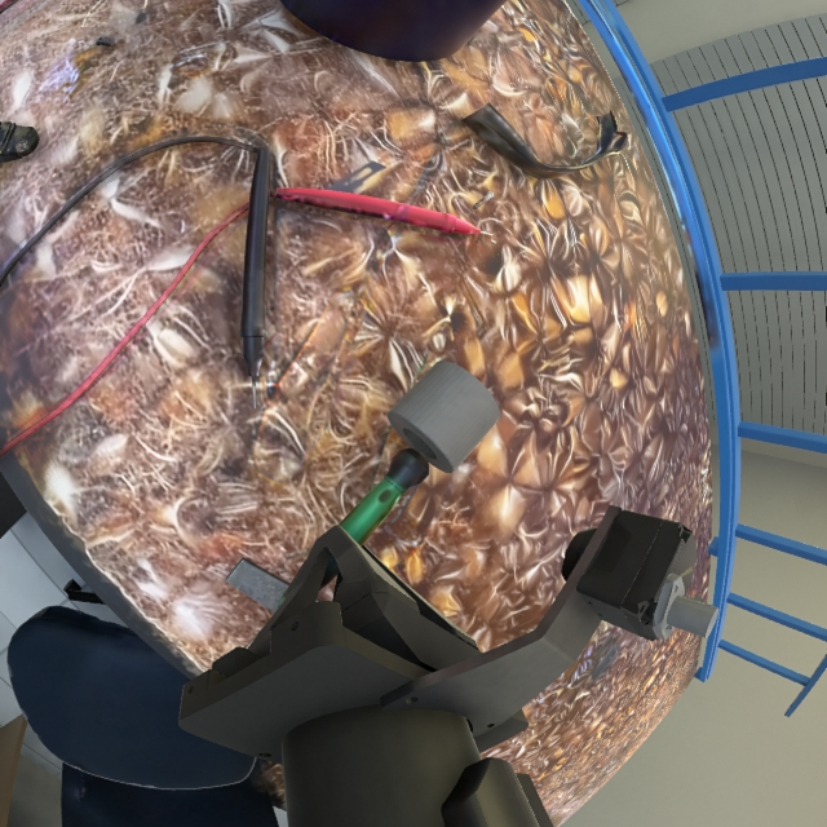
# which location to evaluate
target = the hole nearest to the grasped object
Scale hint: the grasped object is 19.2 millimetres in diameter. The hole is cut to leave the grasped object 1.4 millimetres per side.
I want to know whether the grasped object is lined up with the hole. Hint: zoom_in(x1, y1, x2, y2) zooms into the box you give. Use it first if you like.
zoom_in(310, 400, 490, 580)
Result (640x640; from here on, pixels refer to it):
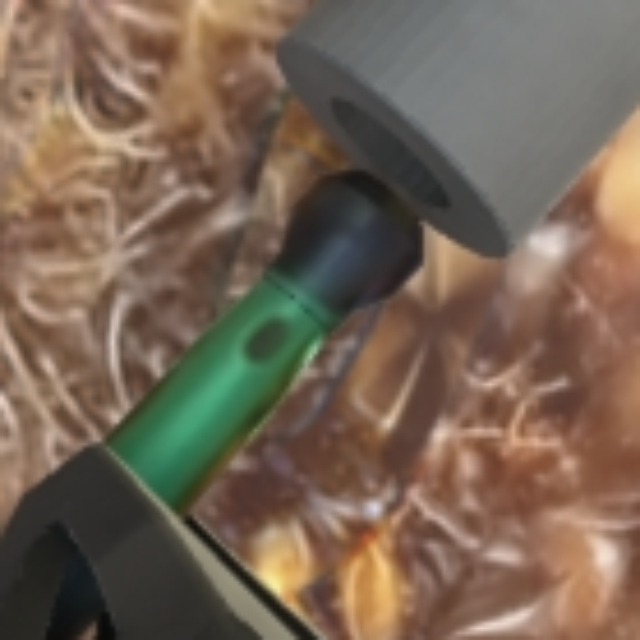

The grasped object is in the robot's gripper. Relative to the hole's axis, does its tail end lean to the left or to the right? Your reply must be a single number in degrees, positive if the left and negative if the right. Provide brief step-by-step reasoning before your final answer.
Leading end at (387, 200)
30 mm back along its center line: (245, 363)
If it were straight, that would be at (240, 359)
The difference has a component of 6.3 px to the right
At about 7.4 px/mm, that's 6.3 / 7.4 = 0.9 mm
Its tail end leans asin(0.9 / 30) = 2° that way, so its leading end points to the left
So: -2

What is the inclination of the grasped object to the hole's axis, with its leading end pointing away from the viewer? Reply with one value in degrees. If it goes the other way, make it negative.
1
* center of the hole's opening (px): (389, 154)
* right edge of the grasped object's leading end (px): (430, 237)
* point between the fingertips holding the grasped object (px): (110, 509)
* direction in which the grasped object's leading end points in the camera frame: [0.64, -0.71, 0.28]

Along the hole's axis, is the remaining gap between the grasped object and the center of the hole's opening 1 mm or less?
no
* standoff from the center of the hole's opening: 4.3 mm
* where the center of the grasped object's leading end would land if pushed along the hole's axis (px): (408, 177)
